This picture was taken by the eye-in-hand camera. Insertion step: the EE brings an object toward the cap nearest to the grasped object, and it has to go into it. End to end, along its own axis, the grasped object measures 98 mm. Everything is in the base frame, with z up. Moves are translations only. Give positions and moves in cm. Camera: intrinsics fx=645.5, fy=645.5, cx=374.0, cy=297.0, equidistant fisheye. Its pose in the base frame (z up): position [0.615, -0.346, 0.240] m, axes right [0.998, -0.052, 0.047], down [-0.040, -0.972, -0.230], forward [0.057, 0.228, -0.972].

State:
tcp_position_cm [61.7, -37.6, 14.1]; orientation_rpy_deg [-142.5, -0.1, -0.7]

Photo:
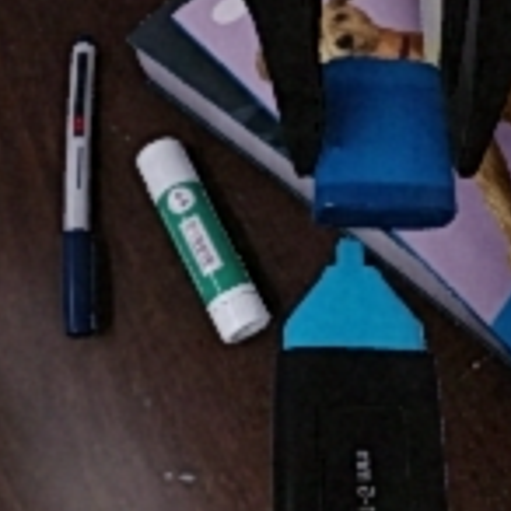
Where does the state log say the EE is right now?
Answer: [61.7, -37.6, 14.1]
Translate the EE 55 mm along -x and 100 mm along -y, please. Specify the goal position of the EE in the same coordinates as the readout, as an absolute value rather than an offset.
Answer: [56.2, -47.6, 14.1]
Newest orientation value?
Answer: [-142.5, -0.1, -0.7]
